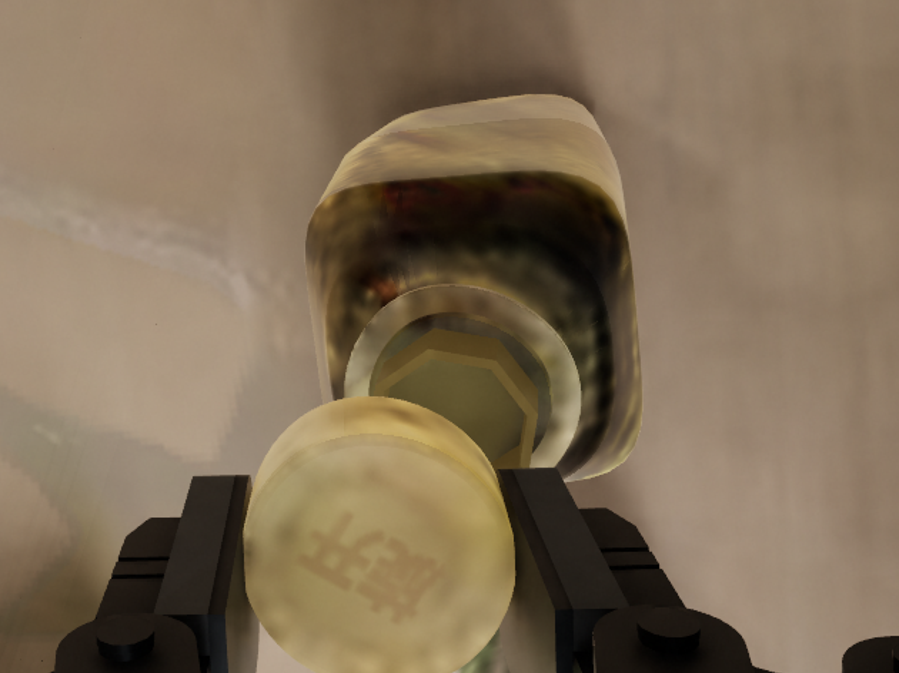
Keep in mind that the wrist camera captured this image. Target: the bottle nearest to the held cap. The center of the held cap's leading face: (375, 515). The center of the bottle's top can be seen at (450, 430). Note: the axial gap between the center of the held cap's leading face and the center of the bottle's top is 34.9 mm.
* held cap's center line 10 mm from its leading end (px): (380, 546)
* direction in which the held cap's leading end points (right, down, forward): [0.06, -0.07, 1.00]
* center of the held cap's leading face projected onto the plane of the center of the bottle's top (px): (405, 412)
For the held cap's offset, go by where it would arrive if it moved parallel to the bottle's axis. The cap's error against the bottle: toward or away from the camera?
Toward
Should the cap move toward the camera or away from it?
away
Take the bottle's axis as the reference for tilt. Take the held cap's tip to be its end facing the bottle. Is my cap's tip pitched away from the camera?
Yes.
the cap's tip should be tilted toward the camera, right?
yes
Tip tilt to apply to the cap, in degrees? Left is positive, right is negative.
-9°
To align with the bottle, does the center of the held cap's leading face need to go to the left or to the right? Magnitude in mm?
6.8 mm right
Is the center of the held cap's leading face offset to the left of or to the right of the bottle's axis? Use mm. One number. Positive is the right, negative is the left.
-6.8
